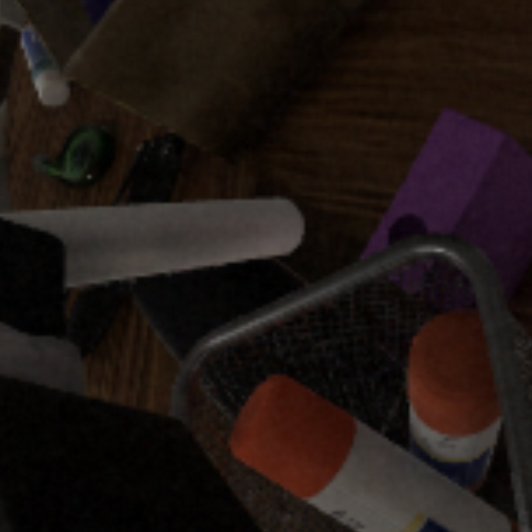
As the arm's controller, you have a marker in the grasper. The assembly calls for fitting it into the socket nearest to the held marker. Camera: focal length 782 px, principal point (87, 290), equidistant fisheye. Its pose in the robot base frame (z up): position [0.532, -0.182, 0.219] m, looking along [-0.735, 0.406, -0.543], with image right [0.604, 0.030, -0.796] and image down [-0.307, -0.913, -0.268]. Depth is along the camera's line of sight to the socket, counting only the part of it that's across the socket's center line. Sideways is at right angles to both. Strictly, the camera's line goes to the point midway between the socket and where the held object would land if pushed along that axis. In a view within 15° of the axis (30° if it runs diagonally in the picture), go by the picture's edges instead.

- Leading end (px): (283, 225)
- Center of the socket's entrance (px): (406, 237)
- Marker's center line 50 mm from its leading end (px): (130, 241)
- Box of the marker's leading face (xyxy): [261, 197, 305, 253]
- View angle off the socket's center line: 37.3°
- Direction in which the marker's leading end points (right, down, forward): [0.78, -0.12, 0.61]
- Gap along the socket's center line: 66 mm
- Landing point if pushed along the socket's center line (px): (418, 296)
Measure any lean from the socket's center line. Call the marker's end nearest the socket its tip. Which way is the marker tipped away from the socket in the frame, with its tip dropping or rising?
rising
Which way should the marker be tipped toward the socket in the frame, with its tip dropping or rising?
dropping
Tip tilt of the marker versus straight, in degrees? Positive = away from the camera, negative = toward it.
+13.6°
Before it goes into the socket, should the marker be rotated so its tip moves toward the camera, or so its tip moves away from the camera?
It should be rotated so its tip moves toward the camera.
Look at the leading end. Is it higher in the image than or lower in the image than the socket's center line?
Lower
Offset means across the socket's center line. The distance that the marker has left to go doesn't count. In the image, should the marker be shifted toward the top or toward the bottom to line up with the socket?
Toward the top
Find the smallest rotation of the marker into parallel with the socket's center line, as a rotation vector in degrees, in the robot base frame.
[-22, 4, 0]
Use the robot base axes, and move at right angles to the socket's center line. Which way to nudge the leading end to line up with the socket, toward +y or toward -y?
+y
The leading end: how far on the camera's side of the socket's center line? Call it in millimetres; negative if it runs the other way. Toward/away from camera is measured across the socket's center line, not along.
15
